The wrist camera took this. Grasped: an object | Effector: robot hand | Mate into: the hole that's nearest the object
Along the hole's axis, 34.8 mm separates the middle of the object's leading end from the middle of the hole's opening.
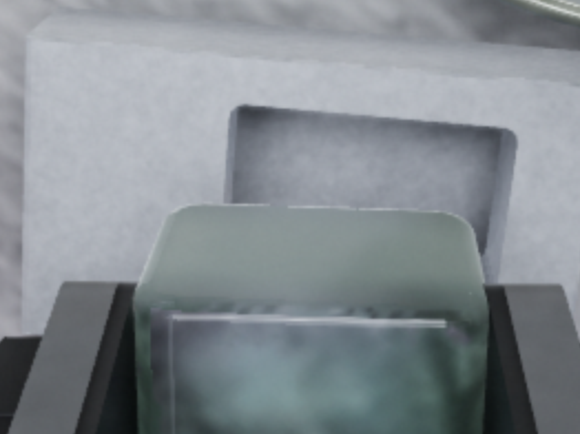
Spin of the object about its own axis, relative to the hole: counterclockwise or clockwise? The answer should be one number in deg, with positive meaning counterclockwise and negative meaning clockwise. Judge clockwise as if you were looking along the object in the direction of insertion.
4
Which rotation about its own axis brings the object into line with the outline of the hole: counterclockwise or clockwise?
Clockwise
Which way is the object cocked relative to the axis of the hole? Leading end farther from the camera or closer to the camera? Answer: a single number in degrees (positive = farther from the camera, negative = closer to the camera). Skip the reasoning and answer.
-1
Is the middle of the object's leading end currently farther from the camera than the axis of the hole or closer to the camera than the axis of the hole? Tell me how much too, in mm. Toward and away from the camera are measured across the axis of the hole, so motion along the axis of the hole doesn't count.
Closer, 3 mm
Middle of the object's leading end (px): x=316, y=285
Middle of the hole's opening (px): x=364, y=205
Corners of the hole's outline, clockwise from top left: x=229, y=103, x=519, y=129, x=494, y=304, x=218, y=277
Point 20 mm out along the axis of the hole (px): x=365, y=264
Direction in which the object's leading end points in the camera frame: [0.10, -0.32, 0.94]
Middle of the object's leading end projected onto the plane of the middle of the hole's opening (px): x=325, y=179
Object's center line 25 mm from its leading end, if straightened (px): x=307, y=400
